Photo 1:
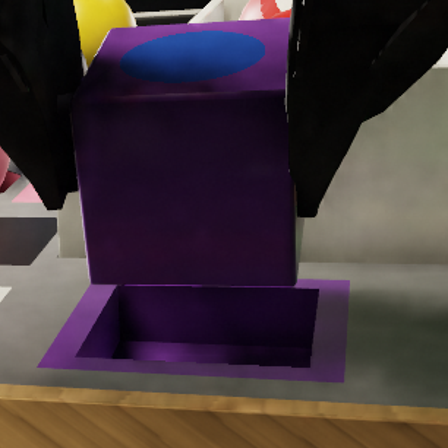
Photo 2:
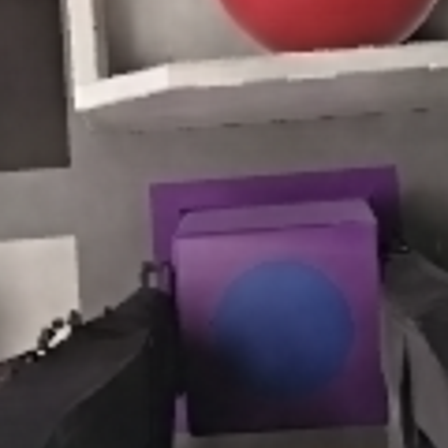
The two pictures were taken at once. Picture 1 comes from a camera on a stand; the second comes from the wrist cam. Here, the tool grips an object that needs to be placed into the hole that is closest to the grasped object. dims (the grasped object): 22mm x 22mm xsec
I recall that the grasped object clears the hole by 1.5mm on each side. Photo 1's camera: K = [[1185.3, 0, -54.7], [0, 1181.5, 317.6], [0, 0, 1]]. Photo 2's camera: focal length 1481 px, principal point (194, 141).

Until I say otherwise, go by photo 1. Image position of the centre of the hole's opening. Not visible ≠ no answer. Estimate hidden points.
(202, 321)

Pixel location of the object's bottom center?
(202, 239)

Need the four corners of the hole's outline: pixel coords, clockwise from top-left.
(117, 283), (322, 289), (308, 368), (70, 356)

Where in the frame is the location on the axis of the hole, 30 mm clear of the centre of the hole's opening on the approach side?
(199, 63)

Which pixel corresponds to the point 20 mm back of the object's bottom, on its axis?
(192, 73)

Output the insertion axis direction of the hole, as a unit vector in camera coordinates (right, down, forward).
[0.09, 0.93, 0.34]

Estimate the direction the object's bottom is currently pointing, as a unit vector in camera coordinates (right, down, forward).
[0.16, 0.85, 0.51]

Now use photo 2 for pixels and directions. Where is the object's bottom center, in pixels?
(282, 295)

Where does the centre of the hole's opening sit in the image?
(281, 299)

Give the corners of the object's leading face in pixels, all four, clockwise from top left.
(184, 211), (366, 198), (379, 378), (198, 390)

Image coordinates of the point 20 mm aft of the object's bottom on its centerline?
(282, 326)

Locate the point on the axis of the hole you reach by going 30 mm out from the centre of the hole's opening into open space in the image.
(282, 291)

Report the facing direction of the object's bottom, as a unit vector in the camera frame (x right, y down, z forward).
[0.06, -0.07, 1.00]

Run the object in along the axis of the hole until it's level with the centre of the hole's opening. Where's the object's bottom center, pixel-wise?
(281, 297)

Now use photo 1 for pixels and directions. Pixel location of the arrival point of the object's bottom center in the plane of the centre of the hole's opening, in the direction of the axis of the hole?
(203, 320)

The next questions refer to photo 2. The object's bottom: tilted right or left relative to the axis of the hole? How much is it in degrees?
0 deg

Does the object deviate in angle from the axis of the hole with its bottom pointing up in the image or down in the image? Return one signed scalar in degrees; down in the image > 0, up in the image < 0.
-12

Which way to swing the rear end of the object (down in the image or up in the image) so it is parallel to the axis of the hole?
Up
